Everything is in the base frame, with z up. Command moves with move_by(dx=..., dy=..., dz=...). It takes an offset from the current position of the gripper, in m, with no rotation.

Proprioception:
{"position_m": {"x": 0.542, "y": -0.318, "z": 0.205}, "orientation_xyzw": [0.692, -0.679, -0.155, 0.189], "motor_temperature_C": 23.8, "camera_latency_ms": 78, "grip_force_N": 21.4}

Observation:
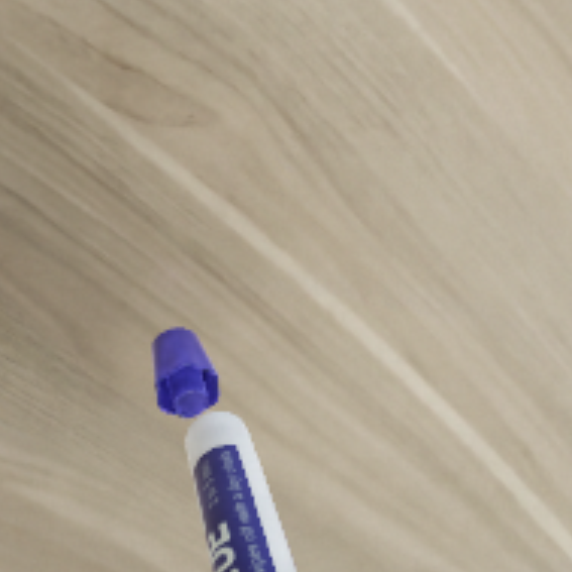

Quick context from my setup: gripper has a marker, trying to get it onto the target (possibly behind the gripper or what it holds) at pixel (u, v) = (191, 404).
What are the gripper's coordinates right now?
{"x": 0.542, "y": -0.318, "z": 0.205}

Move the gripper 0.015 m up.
move_by(dx=0.000, dy=0.000, dz=0.015)

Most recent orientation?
[0.692, -0.679, -0.155, 0.189]

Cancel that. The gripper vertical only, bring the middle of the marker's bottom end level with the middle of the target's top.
move_by(dx=0.000, dy=0.000, dz=-0.015)
